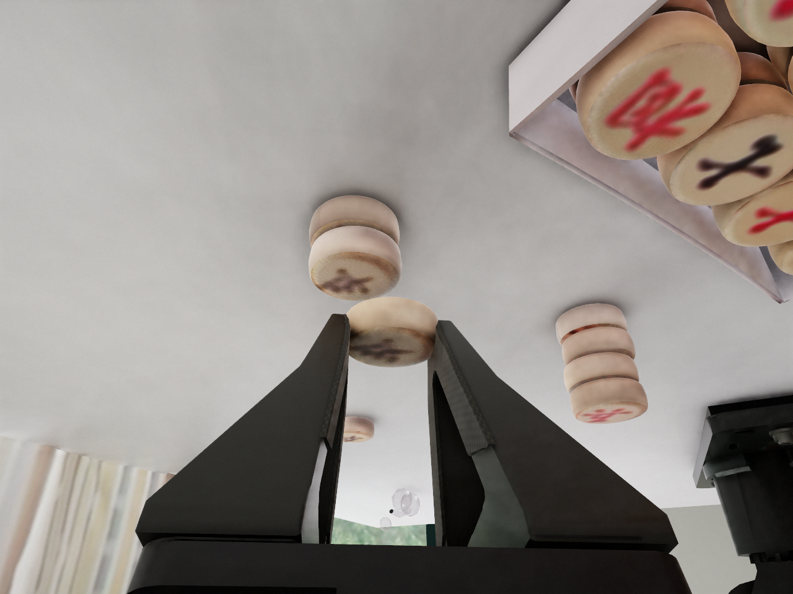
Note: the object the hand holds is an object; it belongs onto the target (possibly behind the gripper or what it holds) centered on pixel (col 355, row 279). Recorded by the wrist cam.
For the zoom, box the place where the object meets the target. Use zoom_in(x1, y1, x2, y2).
zoom_in(240, 160, 520, 440)
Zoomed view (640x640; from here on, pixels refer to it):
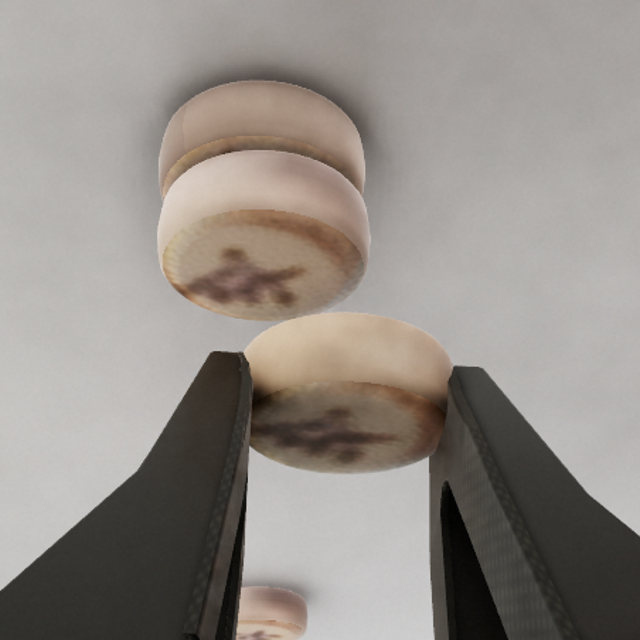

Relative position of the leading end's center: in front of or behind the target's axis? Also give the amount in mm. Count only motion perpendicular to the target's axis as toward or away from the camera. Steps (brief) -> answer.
Leading end at (346, 361), target at (263, 273)
Gap along the axis ≈ 10.5 mm
Pushed straight on, it lands at (345, 289)
Its miss has a component of 14.7 px away from the viewer
Scale that way ≈ 4.31 px/mm
Offset = 14.7 / 4.31 = 3.4 mm
Final answer: Behind, 3.4 mm

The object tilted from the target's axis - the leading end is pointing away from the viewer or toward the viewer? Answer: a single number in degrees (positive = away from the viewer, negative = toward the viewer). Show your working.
If it were straight, the object would be seen about 61° from end-on
It's seen about 61° from end-on
Its tail end leans 61 - 61 = 0°
Final answer: 0

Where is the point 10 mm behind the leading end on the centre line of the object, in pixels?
(345, 435)

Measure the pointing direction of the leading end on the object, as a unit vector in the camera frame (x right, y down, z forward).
[0.01, -0.85, 0.52]

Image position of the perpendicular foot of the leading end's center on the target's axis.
(260, 346)

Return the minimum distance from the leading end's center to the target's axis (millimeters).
11.0 mm
